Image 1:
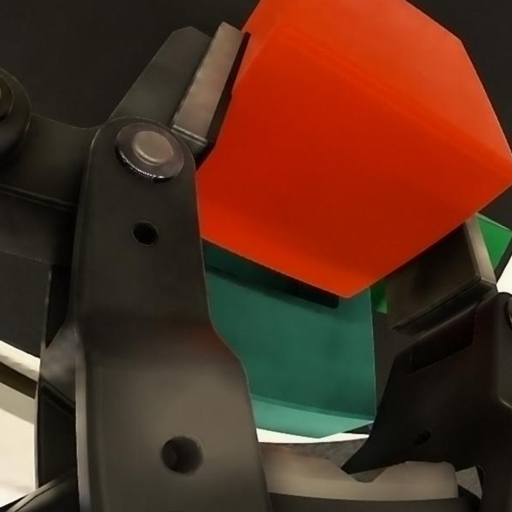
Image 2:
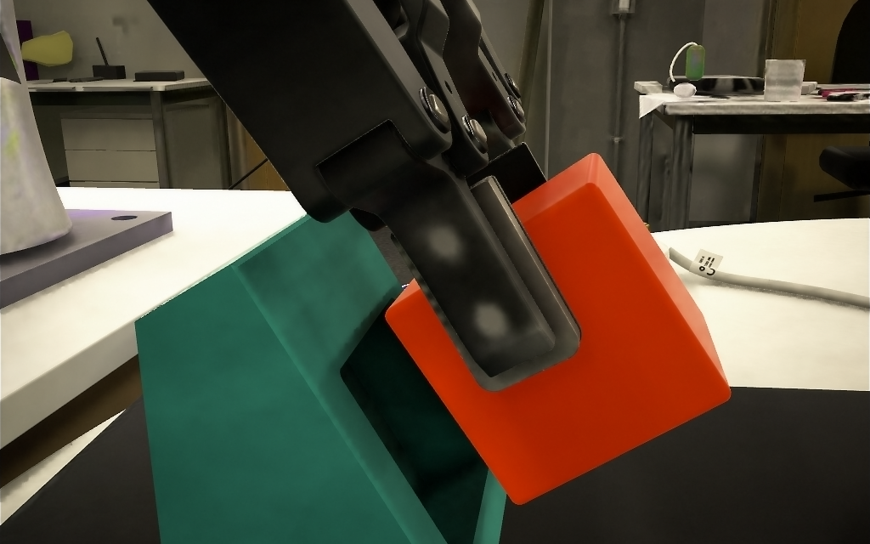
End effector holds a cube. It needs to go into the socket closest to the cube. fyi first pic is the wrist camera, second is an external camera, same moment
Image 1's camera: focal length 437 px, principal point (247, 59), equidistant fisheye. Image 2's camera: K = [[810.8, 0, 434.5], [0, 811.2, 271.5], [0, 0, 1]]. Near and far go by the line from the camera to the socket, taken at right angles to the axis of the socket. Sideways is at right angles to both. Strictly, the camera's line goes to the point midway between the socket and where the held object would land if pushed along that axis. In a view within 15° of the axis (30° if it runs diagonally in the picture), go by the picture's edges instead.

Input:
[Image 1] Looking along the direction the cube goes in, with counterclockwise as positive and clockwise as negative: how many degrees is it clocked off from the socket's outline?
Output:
-2°
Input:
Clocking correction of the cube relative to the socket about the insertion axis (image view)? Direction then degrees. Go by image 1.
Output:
CCW 2 deg
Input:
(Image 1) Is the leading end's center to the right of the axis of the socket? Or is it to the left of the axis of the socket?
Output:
Left
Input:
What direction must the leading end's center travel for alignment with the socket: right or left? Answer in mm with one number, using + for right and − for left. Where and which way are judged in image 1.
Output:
+2.5
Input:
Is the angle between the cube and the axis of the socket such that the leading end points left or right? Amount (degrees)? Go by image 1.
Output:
Left, 3°
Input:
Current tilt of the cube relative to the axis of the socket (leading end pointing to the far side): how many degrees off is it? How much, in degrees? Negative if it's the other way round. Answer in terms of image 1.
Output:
+3
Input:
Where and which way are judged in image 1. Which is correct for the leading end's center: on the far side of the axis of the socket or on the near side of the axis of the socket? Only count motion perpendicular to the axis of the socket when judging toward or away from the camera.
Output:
Near side
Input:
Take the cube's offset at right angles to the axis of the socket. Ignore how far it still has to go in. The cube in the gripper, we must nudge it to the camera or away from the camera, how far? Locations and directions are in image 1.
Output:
Away from the camera, 6.3 mm.
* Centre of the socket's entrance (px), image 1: (263, 206)
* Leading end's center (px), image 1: (271, 182)
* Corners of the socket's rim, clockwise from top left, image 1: (201, 114), (334, 179), (339, 310), (156, 241)
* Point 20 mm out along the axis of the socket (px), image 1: (302, 162)
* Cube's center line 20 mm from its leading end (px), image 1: (317, 133)
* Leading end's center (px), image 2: (468, 370)
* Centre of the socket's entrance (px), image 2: (425, 419)
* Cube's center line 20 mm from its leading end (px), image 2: (540, 328)
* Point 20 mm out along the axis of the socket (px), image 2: (500, 383)
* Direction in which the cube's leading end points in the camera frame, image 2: [-0.80, 0.51, 0.31]
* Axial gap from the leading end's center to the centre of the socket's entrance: 13.6 mm
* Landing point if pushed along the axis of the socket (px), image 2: (419, 394)
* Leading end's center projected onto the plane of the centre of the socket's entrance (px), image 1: (246, 212)
